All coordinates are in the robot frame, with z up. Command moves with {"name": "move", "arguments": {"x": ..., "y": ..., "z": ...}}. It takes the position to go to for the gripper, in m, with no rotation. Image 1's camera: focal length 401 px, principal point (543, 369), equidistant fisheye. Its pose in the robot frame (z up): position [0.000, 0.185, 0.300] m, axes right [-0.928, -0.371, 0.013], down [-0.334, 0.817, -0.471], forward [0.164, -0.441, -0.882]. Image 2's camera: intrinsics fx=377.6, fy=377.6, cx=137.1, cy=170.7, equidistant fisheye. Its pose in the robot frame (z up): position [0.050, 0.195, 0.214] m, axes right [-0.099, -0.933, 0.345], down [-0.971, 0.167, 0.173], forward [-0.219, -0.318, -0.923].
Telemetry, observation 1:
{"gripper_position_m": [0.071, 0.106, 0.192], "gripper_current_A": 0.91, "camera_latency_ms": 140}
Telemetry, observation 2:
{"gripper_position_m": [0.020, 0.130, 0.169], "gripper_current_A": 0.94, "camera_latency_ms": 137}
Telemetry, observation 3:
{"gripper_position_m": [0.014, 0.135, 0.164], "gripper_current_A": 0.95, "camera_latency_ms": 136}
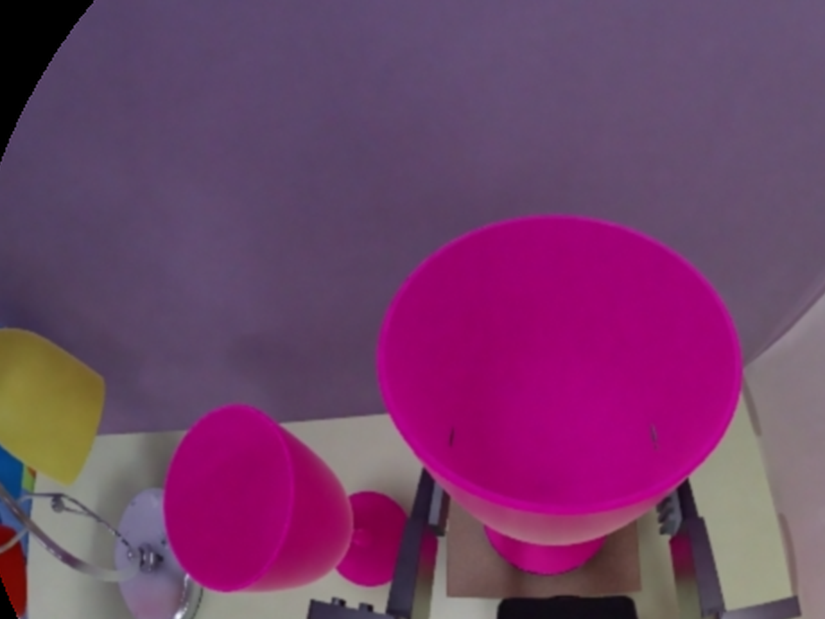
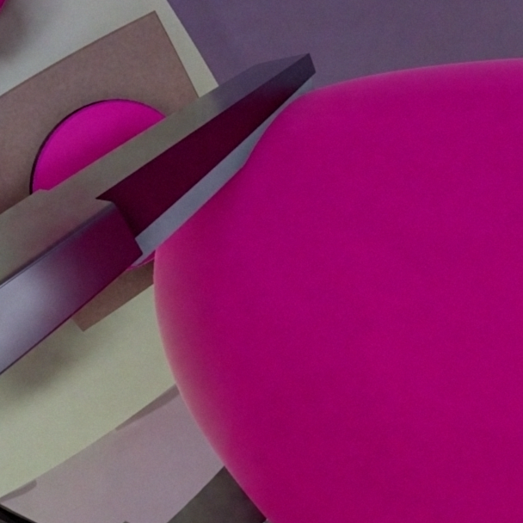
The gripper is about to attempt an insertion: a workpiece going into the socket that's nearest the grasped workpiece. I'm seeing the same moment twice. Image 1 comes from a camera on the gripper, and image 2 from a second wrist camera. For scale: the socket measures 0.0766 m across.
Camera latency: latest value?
136 ms

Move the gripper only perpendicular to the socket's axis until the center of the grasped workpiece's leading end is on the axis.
{"name": "move", "arguments": {"x": 0.014, "y": 0.135, "z": 0.164}}
